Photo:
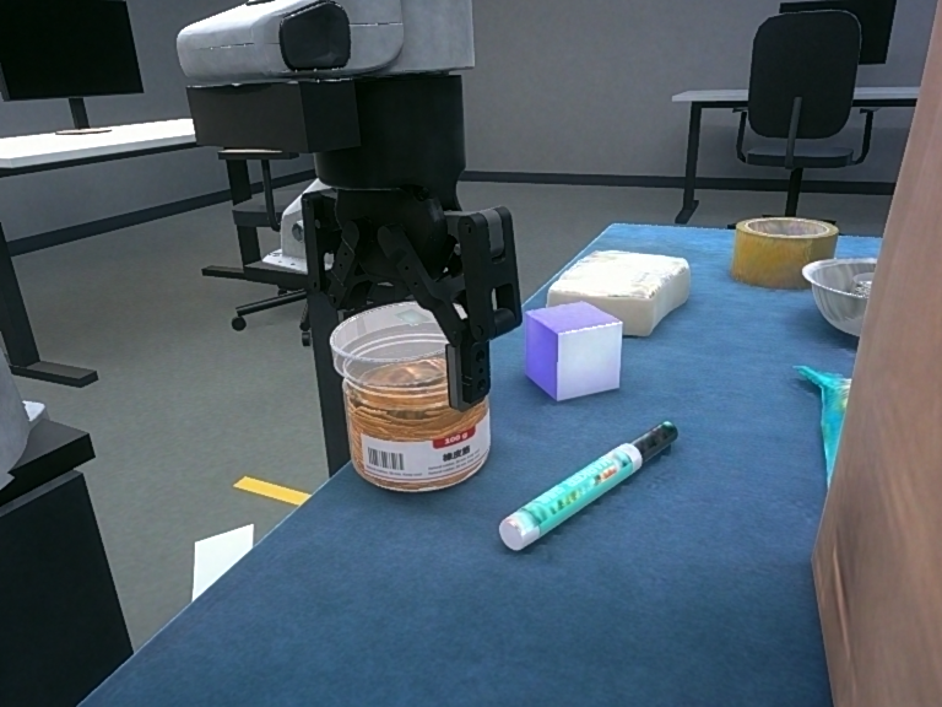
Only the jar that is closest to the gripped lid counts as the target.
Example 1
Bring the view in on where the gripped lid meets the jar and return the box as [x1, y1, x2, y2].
[250, 210, 570, 530]
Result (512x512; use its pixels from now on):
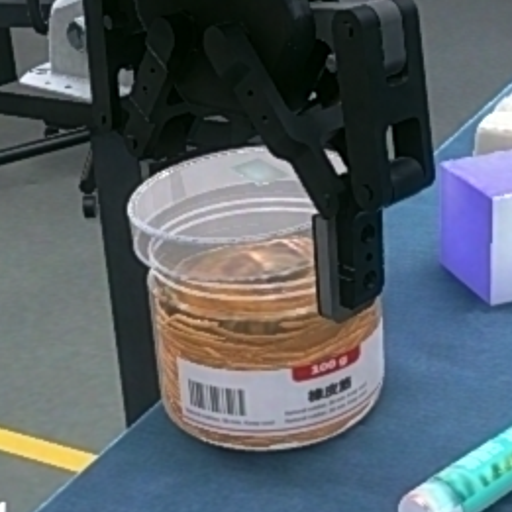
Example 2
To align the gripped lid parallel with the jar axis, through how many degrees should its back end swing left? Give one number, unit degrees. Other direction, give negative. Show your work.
Leading end at (253, 226)
10 mm back along its center line: (249, 200)
If it were straight, that would be at (251, 200)
The difference has a component of 1.8 px left
At about 2.91 px/mm, that's 1.8 / 2.91 = 0.6 mm
Its back end leans asin(0.6 / 10) = 3° that way, so its leading end points right
Answer: -3
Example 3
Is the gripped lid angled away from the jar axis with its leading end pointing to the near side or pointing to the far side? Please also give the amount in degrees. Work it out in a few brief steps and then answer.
Leading end at (253, 226)
10 mm back along its center line: (249, 200)
If it were straight, that would be at (251, 200)
The difference has a component of 0.4 px to the near side
At about 1.02 px/mm, that's 0.4 / 1.02 = 0.4 mm
Its back end leans asin(0.4 / 10) = 2° that way, so its leading end points to the far side
Answer: Far side, 2°
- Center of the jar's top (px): (262, 237)
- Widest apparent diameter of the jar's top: 229 px
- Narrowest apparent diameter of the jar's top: 87 px
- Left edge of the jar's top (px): (147, 245)
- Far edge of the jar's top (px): (259, 197)
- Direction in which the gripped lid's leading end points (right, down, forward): [0.09, 0.90, 0.42]
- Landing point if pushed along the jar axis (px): (254, 239)
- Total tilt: 4°
